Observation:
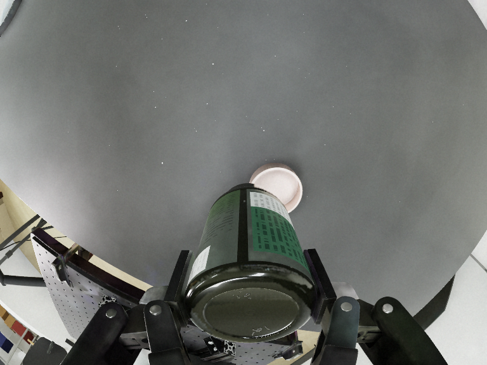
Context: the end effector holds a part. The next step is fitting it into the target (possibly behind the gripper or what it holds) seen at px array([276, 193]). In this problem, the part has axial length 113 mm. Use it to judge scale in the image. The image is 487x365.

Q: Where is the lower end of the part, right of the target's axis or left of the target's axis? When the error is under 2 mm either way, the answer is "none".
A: left

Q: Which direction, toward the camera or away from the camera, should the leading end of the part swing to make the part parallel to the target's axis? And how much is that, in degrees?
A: 2° toward

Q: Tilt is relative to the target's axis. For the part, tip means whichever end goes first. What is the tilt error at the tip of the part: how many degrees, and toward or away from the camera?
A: 2° away from the camera

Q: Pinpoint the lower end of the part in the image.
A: (247, 207)

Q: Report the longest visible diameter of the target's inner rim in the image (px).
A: 49

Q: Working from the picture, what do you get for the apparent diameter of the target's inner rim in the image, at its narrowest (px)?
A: 44

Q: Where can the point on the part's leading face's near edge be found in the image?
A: (243, 183)

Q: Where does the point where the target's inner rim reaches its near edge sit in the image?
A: (273, 170)

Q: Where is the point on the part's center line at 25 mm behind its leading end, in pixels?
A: (248, 222)

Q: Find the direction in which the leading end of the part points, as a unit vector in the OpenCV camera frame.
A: [0.00, -0.35, 0.94]

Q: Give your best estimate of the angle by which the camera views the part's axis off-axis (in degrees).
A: 27

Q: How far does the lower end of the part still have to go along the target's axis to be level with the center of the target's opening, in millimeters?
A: 18.9 mm

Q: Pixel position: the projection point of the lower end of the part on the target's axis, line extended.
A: (278, 202)

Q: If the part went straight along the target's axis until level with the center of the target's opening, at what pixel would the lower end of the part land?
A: (247, 198)

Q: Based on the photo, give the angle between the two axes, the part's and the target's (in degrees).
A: 2
